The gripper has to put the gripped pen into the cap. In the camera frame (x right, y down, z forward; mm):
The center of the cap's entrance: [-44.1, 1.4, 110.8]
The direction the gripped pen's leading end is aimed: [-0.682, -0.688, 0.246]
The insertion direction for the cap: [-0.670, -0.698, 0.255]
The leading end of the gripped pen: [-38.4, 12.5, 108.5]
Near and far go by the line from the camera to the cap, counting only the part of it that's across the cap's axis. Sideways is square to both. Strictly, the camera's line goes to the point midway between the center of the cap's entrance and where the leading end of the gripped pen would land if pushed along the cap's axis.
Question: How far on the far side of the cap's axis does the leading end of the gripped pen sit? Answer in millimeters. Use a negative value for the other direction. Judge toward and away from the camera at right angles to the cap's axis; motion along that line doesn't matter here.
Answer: 2.0
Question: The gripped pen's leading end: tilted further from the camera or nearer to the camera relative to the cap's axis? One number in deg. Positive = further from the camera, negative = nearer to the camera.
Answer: 0
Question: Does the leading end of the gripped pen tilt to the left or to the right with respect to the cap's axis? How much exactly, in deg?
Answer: 1° left
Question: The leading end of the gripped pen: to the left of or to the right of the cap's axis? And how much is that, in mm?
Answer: 3.1 mm left
